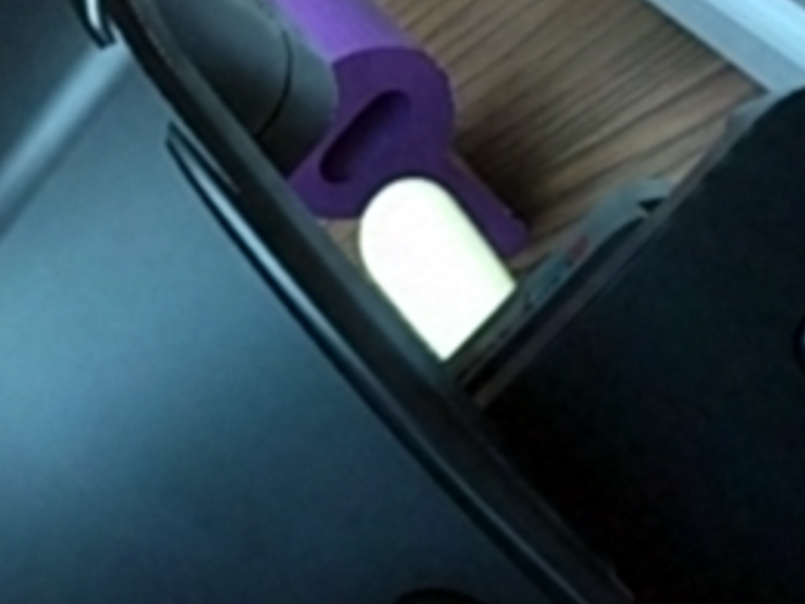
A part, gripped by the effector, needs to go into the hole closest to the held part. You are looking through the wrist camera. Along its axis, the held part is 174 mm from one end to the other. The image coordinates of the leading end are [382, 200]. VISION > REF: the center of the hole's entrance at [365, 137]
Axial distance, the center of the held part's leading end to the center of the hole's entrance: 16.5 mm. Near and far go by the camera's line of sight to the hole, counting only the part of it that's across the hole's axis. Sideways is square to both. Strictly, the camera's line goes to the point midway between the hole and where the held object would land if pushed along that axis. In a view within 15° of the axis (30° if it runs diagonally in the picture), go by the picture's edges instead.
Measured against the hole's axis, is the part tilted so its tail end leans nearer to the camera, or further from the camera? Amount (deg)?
1.2° further

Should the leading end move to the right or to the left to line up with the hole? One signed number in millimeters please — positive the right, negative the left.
5

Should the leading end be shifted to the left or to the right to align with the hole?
Right

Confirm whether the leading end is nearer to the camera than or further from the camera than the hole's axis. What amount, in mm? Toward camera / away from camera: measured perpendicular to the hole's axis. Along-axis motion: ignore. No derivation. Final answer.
2 mm further

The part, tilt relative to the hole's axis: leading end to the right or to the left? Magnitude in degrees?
0.7° left

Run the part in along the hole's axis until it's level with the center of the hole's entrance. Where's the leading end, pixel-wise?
[351, 158]

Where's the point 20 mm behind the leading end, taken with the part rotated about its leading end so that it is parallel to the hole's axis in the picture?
[426, 257]
